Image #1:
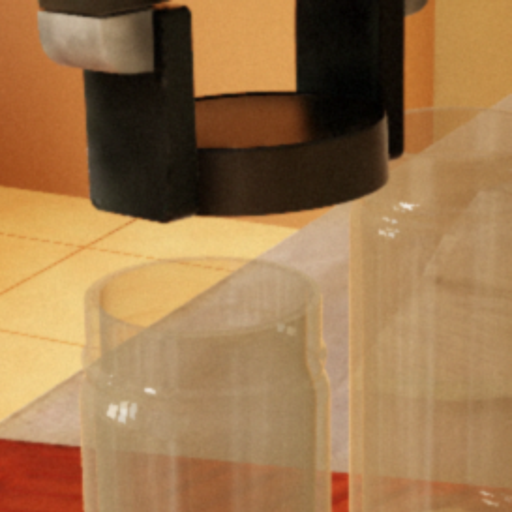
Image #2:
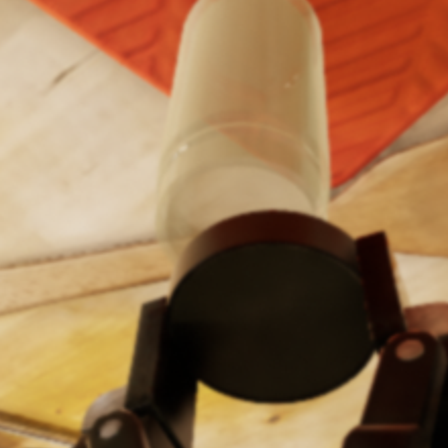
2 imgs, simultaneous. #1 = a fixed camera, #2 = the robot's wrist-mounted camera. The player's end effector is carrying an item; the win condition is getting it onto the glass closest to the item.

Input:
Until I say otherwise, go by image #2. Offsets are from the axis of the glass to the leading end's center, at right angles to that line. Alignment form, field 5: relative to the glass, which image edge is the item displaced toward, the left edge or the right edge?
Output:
Right edge

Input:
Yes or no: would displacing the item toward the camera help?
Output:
Yes

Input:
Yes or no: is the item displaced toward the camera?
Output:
No

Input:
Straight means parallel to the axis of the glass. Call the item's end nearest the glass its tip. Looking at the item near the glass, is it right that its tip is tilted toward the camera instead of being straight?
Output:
No

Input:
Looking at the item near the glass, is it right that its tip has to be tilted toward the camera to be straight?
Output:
Yes
